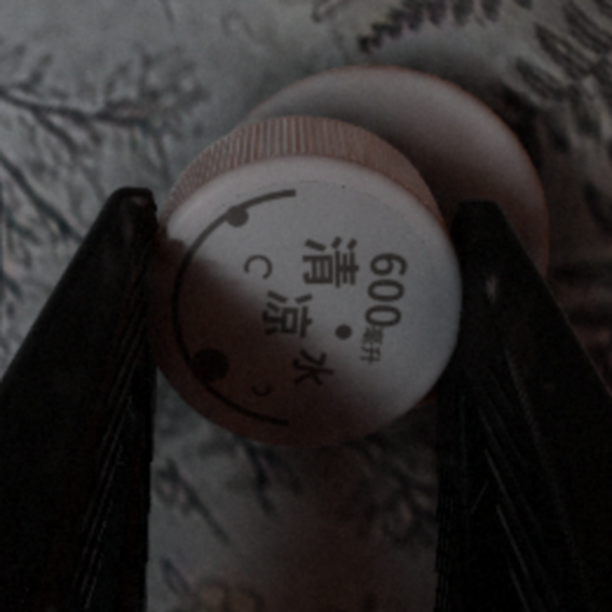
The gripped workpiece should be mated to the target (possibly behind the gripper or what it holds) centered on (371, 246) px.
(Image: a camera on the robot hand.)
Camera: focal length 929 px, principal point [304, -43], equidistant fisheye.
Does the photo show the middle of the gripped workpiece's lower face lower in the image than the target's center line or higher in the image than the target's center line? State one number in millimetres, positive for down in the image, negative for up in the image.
0.3
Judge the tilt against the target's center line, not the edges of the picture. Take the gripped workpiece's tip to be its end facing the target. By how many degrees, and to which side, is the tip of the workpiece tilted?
5° to the left
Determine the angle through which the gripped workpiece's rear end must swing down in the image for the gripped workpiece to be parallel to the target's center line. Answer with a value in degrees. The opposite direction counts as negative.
-10
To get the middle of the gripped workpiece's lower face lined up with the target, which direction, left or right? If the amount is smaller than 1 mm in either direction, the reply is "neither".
Right
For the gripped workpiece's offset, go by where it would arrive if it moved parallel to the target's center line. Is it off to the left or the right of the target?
left
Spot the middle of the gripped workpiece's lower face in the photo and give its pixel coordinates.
[300, 255]
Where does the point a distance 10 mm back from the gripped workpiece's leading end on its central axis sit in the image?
[302, 291]
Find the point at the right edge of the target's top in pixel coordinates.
[552, 242]
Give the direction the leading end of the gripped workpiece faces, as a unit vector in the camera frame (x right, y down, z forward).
[-0.02, -0.02, 1.00]
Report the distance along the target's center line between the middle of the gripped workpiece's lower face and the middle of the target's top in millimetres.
Can't tell exactly when looking along the axis: probably 0 to 10 mm. A side view would help.
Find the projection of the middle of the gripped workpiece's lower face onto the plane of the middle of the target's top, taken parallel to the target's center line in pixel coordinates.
[302, 249]
